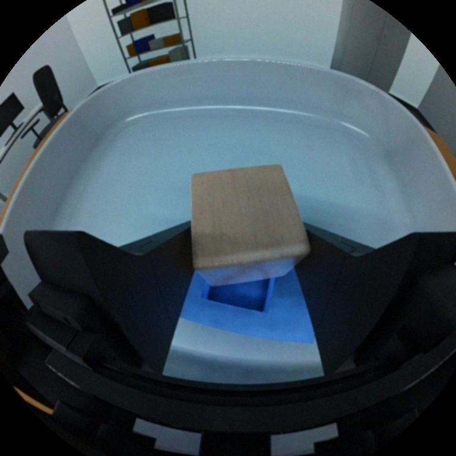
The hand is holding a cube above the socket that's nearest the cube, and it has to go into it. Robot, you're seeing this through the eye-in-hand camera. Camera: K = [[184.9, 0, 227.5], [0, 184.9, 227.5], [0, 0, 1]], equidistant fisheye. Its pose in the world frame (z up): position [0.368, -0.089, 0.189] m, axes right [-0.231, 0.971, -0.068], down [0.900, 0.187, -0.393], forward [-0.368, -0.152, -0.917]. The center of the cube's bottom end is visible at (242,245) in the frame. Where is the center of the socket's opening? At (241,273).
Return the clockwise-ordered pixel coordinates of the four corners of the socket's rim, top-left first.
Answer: (217,235), (279,247), (267,313), (200,298)

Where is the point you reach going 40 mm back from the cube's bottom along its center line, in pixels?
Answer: (244,212)

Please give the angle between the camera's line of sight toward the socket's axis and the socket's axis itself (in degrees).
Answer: 9°

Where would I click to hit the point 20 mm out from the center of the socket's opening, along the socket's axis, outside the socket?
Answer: (241,268)

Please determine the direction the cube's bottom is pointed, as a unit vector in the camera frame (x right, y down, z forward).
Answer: [0.05, 0.44, 0.90]

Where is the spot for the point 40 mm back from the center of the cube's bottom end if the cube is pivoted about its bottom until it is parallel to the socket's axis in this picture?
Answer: (243,216)

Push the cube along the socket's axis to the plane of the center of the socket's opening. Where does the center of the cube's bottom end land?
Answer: (242,255)

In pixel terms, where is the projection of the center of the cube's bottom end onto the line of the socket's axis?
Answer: (241,266)

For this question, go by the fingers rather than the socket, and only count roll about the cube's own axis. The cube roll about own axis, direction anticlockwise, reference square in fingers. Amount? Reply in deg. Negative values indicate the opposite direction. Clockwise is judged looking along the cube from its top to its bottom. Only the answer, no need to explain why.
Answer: 9

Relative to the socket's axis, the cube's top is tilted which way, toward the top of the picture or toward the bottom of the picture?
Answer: Up

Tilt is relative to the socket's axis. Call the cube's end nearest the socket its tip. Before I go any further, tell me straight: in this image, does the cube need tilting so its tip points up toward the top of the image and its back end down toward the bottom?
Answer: Yes

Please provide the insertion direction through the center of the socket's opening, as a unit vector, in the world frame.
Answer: [0.00, 0.00, -1.00]

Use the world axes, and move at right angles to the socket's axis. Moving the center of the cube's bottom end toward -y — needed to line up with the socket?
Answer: No

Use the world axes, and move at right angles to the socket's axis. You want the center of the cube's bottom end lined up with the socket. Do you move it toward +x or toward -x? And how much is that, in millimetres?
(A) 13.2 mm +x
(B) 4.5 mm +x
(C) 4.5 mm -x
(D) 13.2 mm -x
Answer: A

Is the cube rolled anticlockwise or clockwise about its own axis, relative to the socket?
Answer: Anticlockwise

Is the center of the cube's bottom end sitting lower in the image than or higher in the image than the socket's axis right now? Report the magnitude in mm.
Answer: Higher, 13.3 mm

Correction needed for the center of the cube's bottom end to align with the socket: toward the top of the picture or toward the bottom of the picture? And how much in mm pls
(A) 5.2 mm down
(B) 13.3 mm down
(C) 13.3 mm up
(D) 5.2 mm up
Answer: B

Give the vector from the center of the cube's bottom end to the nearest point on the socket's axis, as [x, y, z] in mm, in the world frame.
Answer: [13.2, 2.0, 0.0]

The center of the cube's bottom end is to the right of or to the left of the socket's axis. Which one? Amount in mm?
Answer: Right, 1.1 mm
